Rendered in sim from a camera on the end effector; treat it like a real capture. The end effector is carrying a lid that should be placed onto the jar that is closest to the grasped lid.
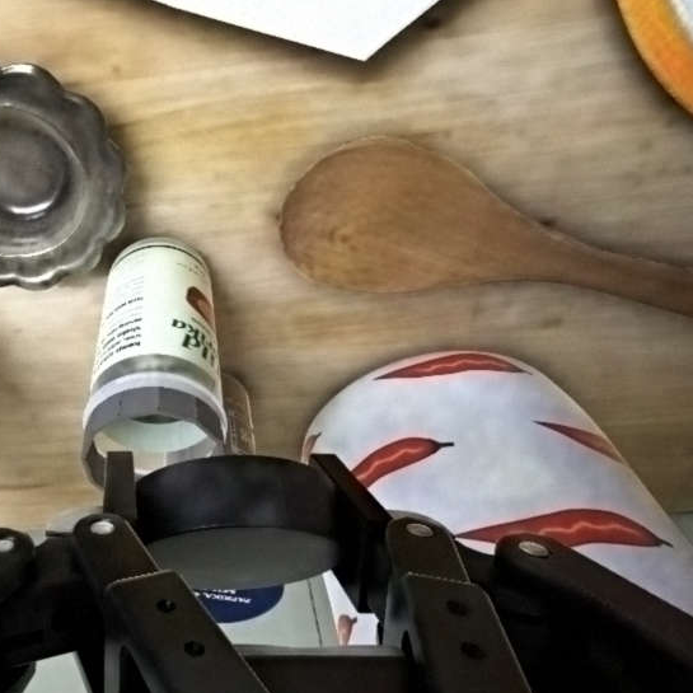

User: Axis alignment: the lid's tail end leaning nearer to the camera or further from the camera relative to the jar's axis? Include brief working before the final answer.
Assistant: Leading end at (227, 498)
10 mm back along its center line: (231, 539)
If it were straight, that would be at (230, 533)
The difference has a component of 7.3 px further from the camera
At about 2.55 px/mm, that's 7.3 / 2.55 = 2.9 mm
Its tail end leans asin(2.9 / 10) = 17° that way, so its leading end points nearer to the camera
Answer: further
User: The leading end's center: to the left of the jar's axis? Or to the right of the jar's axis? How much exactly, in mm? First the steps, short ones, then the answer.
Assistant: Leading end at (227, 498), jar at (153, 463)
Gap along the axis ≈ 27.8 mm
Pushed straight on, it lands at (219, 418)
Its miss has a component of 67.0 px to the right
Scale that way ≈ 3.35 px/mm
Offset = 67.0 / 3.35 = 20.0 mm
Answer: right, 20.0 mm
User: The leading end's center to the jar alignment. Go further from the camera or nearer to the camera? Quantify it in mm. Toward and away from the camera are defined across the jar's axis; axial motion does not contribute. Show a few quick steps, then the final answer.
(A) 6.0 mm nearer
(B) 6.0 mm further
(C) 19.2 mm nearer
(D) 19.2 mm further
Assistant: Leading end at (227, 498), jar at (153, 463)
Gap along the axis ≈ 27.8 mm
Pushed straight on, it lands at (219, 418)
Its miss has a component of 44.5 px nearer to the camera
Scale that way ≈ 2.32 px/mm
Offset = 44.5 / 2.32 = 19.2 mm
Answer: D
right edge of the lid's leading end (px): (332, 494)
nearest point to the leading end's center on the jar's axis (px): (151, 543)
